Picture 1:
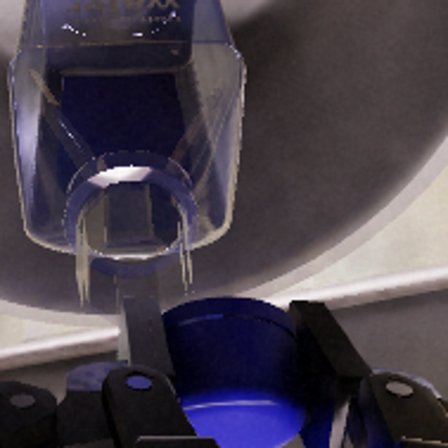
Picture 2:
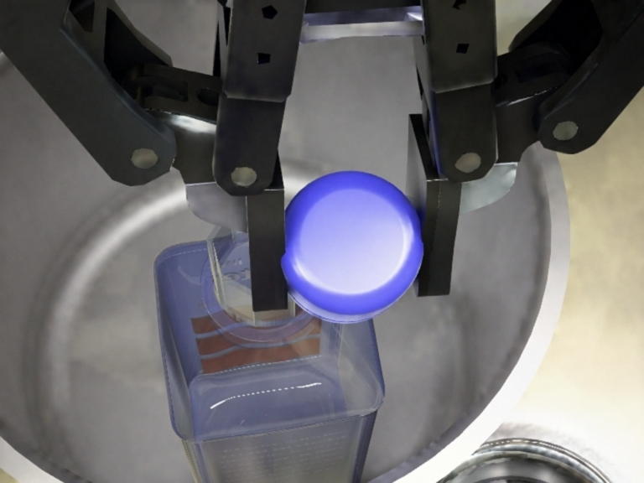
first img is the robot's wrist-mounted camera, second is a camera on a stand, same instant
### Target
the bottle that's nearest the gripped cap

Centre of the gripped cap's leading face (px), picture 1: [220, 335]
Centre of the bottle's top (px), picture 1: [134, 282]
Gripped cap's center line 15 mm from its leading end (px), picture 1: [225, 399]
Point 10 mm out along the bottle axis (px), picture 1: [136, 313]
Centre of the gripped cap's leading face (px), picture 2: [344, 254]
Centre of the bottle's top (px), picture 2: [261, 245]
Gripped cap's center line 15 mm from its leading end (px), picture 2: [349, 245]
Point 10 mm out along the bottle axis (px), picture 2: [260, 227]
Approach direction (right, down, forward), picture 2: [-0.02, 0.43, 0.90]
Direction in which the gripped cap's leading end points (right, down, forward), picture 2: [-0.05, 0.14, 0.99]
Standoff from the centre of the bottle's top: 7.8 mm
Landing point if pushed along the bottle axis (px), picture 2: [343, 268]
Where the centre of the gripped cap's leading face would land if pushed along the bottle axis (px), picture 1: [216, 311]
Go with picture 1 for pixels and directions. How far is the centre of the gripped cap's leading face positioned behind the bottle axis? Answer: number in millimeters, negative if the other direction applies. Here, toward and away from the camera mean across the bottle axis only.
11.0
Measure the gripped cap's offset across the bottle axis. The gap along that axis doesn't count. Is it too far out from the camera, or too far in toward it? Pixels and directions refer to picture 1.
Too far out from the camera, 11.0 mm.
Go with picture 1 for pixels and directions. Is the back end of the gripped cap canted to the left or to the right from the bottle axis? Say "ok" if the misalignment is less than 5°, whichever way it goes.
ok
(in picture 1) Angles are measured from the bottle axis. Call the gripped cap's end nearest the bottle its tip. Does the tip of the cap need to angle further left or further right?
Further left
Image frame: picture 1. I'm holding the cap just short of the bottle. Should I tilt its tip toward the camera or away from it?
Away from the camera.
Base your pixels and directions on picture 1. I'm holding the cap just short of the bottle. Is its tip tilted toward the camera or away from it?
Toward the camera.
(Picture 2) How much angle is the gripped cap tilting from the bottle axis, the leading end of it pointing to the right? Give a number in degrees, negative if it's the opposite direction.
-1.4
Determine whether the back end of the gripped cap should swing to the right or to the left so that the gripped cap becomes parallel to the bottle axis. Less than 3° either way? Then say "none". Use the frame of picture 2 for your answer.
none
